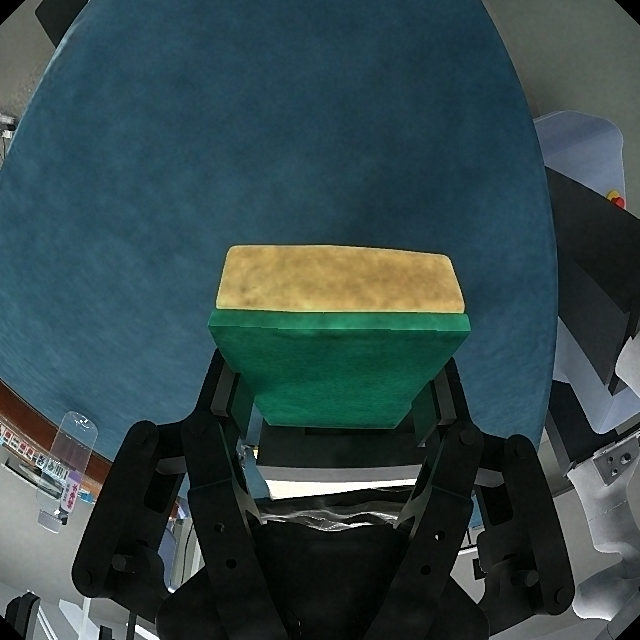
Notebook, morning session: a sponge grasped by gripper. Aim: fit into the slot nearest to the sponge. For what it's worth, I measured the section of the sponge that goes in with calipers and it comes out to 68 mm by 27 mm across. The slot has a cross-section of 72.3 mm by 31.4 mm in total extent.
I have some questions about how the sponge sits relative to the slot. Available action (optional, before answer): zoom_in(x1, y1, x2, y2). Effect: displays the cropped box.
zoom_in(180, 200, 490, 510)
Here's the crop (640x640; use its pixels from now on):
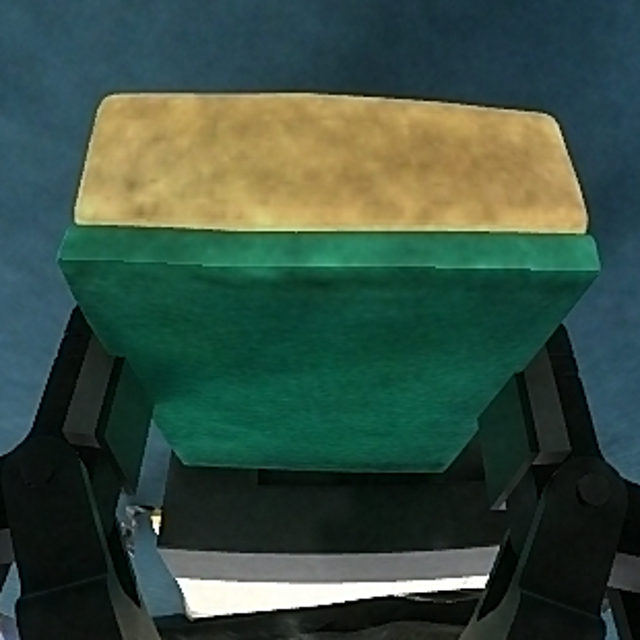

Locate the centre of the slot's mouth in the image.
x=387, y=434

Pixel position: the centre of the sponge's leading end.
x=313, y=425

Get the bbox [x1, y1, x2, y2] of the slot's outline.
[248, 383, 526, 485]

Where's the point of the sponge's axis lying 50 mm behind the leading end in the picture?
x=317, y=346

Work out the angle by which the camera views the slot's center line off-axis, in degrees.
32.7°

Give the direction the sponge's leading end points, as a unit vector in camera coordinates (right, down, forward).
[0.02, 0.55, 0.83]

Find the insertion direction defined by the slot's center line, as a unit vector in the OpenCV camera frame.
[0.04, 0.76, 0.65]

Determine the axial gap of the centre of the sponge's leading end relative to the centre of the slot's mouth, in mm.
4.9 mm

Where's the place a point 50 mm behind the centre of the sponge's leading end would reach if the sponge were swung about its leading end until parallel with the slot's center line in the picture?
x=312, y=288

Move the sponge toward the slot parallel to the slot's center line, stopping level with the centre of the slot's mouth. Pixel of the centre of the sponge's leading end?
x=313, y=434

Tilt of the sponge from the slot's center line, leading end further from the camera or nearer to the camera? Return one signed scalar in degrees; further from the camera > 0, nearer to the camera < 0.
15.7

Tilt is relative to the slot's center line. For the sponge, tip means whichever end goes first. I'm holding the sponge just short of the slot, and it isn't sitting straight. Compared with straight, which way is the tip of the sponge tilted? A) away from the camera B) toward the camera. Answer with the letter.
A

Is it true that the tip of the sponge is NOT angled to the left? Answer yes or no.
no

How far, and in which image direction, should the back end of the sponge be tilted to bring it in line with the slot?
2.7° to the left

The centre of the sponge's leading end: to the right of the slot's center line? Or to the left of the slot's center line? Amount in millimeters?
Left, 19.5 mm

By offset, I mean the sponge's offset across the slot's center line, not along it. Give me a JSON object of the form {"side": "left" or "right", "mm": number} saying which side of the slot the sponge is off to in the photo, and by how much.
{"side": "left", "mm": 19.5}
